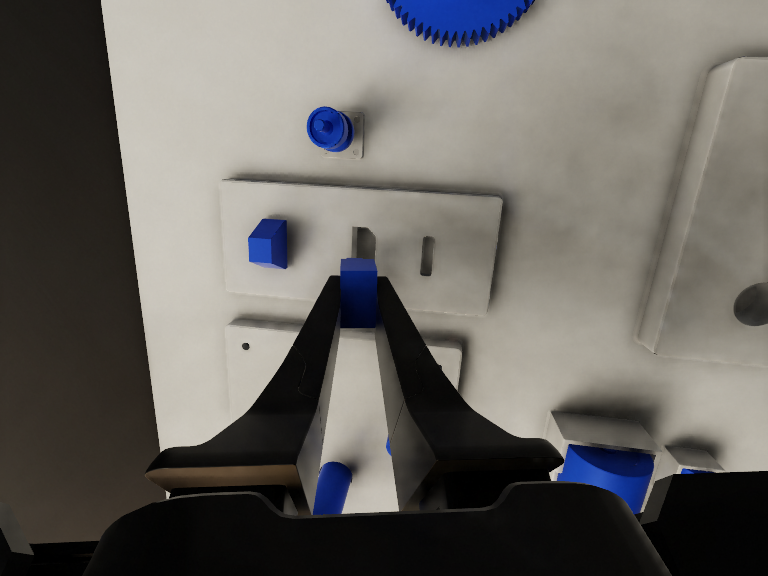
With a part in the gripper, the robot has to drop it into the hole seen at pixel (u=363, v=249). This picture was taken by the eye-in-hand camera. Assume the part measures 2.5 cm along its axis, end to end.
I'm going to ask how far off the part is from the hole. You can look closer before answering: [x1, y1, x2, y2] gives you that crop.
[250, 190, 400, 340]
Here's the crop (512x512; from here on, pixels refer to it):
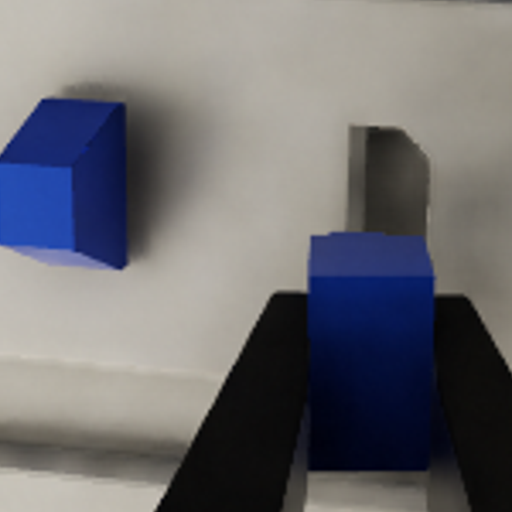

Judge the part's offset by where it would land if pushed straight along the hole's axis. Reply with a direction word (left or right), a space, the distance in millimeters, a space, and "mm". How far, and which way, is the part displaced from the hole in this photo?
left 1.1 mm

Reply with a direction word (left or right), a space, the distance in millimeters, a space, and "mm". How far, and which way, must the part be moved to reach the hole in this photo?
right 1.1 mm

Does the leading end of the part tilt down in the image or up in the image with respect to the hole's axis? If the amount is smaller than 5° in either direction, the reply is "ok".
ok

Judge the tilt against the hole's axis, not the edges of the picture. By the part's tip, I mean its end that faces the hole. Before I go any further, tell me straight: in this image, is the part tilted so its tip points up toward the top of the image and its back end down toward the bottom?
Yes

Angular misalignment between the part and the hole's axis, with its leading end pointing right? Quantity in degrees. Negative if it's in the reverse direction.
-13

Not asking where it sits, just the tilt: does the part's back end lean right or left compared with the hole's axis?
right

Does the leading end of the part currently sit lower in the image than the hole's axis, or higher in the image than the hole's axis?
lower

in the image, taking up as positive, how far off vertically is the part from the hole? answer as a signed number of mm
-9.8 mm

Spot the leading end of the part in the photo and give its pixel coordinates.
(364, 299)

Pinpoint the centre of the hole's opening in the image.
(386, 203)

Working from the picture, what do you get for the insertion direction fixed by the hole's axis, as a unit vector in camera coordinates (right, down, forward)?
[0.13, -0.28, 0.95]

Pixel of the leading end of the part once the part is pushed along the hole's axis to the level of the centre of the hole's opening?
(379, 280)

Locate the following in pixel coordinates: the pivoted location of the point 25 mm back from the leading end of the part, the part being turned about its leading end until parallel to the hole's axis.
(315, 363)

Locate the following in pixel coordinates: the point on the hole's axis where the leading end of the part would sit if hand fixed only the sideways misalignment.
(371, 218)
